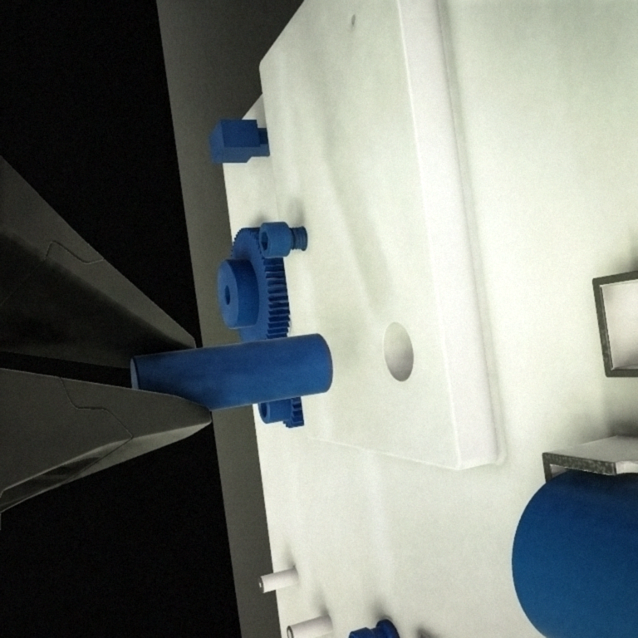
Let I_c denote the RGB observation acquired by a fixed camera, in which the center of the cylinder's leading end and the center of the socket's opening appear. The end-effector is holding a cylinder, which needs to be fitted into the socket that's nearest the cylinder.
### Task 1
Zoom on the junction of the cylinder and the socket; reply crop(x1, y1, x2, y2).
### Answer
crop(90, 110, 460, 480)
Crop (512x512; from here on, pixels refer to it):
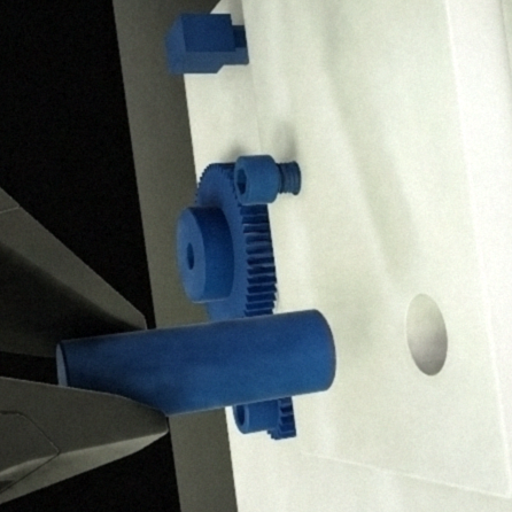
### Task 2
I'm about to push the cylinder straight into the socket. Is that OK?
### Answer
Yes. It's lined up and straight, so guide it straight in.
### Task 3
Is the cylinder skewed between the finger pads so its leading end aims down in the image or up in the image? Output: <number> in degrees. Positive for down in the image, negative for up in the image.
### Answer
0
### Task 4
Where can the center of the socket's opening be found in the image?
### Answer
(424,334)
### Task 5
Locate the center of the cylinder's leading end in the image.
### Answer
(320,349)
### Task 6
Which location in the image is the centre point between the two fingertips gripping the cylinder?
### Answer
(147,389)
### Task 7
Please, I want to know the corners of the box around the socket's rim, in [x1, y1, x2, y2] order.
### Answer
[404, 294, 446, 374]
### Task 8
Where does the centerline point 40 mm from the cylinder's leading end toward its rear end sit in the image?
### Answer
(115,379)
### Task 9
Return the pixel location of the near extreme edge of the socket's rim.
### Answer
(445,331)
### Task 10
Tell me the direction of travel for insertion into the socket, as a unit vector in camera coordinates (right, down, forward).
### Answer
[0.91, -0.10, 0.39]
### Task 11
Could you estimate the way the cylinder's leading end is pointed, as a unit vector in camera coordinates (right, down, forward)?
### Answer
[0.93, -0.11, 0.36]
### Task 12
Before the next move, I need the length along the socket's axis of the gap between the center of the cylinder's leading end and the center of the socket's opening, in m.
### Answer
0.0233 m
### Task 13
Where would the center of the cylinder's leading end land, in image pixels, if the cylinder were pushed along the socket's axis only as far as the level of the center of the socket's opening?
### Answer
(424,334)
